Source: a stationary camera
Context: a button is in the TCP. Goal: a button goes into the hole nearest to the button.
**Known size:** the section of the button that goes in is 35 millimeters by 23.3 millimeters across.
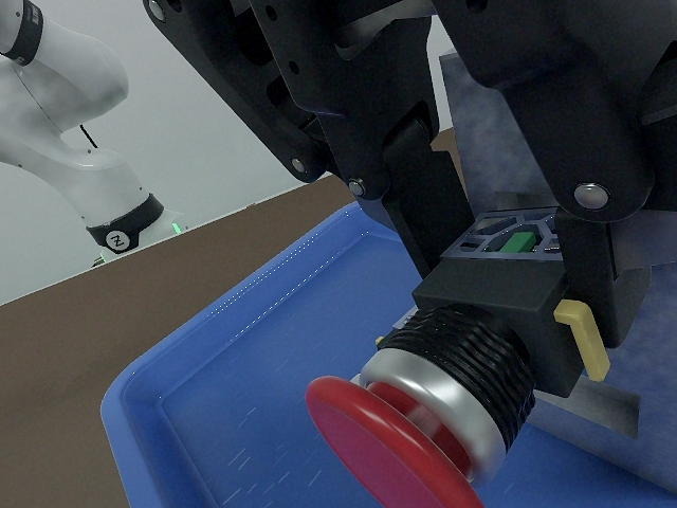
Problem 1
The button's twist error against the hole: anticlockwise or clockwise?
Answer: The twist error is anticlockwise.
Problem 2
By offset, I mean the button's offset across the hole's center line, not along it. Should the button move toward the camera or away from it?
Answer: toward
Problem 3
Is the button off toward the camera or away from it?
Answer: away
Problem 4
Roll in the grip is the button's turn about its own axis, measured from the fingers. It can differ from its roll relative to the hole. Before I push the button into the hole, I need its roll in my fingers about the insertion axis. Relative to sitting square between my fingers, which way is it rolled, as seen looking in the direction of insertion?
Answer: Counterclockwise
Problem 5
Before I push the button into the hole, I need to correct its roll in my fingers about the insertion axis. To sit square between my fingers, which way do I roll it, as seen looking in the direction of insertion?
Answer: Clockwise
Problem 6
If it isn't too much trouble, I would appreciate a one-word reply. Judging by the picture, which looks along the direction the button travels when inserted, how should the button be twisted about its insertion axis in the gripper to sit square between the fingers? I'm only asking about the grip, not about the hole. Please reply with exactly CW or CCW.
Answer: CW
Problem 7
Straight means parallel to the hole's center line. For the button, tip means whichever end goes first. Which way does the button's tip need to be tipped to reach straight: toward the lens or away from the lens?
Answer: Toward the lens, by 2°.
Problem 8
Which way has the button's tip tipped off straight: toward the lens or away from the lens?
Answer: Away from the lens, by 2°.
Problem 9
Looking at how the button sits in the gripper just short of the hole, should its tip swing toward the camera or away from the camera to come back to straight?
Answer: Its tip should swing 2° toward the camera.
